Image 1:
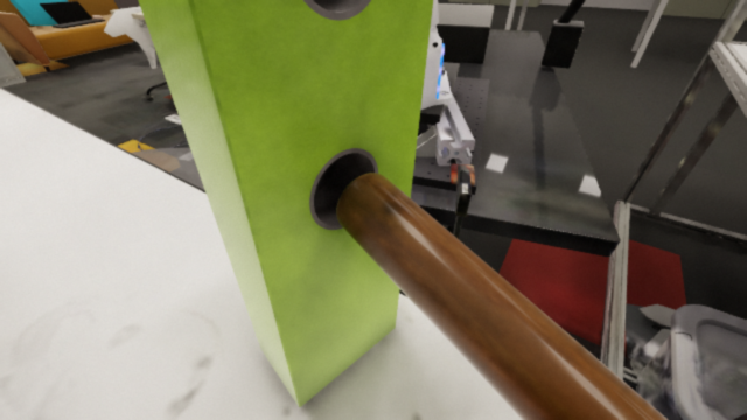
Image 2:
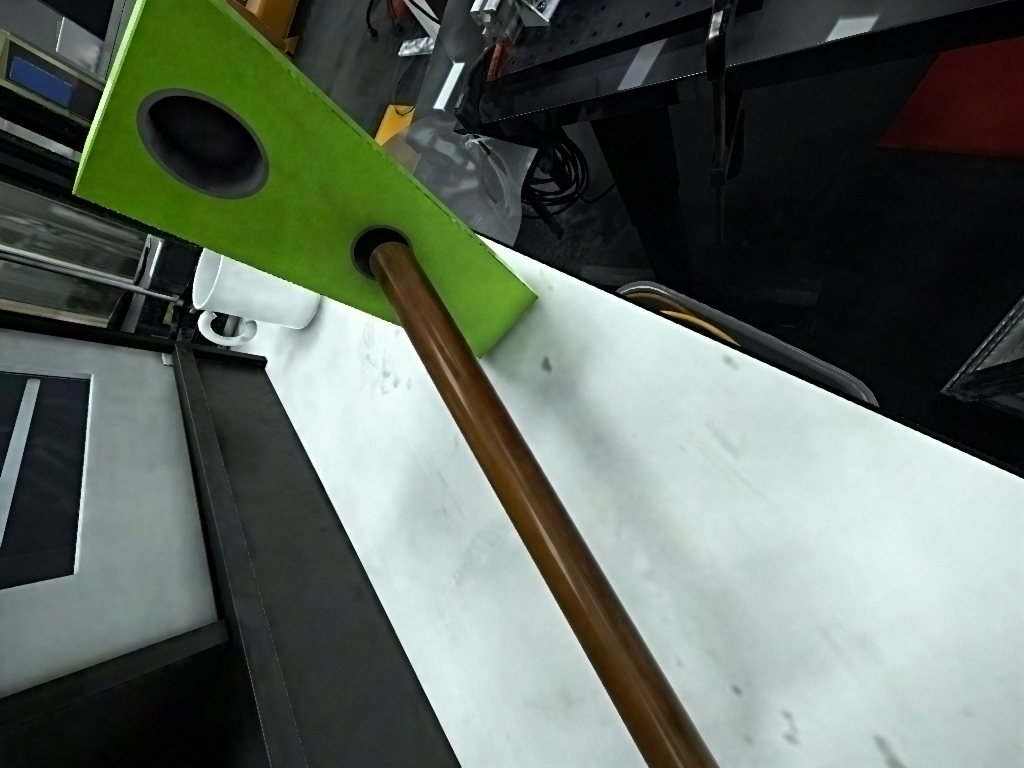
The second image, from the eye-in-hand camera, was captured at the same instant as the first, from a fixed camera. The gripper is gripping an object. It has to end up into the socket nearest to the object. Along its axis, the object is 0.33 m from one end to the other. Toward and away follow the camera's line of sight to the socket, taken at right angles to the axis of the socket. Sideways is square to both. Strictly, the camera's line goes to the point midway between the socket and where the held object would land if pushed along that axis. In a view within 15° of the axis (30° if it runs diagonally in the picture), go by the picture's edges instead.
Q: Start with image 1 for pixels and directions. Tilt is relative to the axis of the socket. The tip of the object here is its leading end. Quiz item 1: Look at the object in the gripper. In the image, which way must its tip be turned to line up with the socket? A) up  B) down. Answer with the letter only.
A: B

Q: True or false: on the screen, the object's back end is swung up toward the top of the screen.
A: False

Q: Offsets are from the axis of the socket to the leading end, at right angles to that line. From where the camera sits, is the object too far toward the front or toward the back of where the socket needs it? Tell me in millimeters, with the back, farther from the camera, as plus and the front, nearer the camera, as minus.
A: +1 mm
